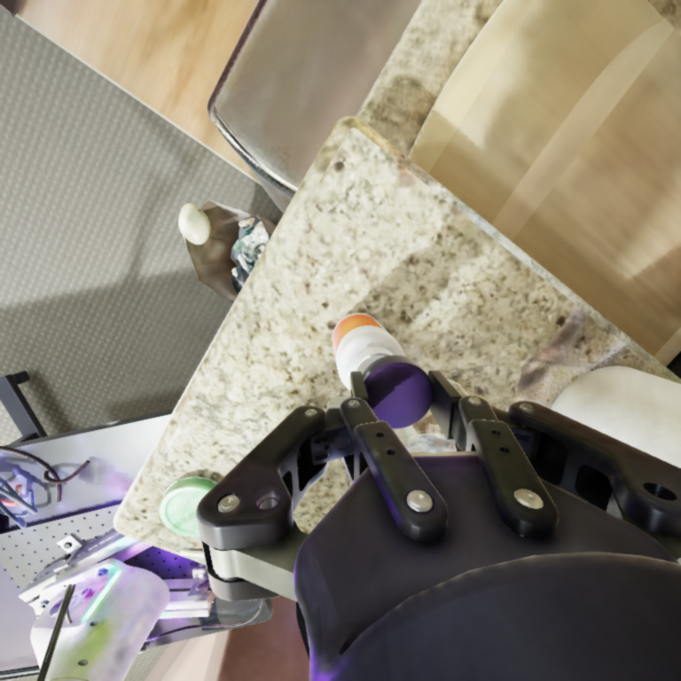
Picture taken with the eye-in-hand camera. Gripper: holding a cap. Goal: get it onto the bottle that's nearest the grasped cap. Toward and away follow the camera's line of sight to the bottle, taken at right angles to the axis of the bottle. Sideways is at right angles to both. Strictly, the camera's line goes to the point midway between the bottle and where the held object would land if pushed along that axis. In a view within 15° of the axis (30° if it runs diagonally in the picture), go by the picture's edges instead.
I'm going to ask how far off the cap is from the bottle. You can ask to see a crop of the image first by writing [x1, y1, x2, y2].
[300, 310, 430, 440]
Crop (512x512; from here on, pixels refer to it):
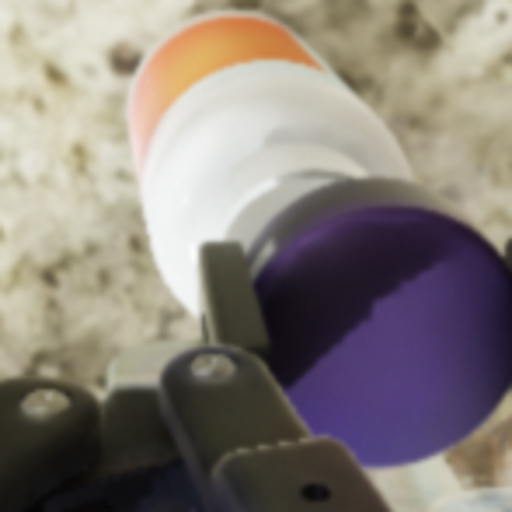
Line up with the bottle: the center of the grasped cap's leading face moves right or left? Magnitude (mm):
left, 5.0 mm
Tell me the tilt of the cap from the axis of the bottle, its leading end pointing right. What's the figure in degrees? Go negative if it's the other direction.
+1
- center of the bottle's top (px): (308, 266)
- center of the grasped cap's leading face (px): (363, 301)
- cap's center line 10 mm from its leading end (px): (379, 331)
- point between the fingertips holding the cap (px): (368, 297)
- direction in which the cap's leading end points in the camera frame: [-0.06, -0.28, 0.96]
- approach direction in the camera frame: [-0.07, -0.27, 0.96]
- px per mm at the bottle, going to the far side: 5.5
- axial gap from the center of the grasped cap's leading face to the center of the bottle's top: 19.0 mm
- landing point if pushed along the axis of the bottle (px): (335, 252)
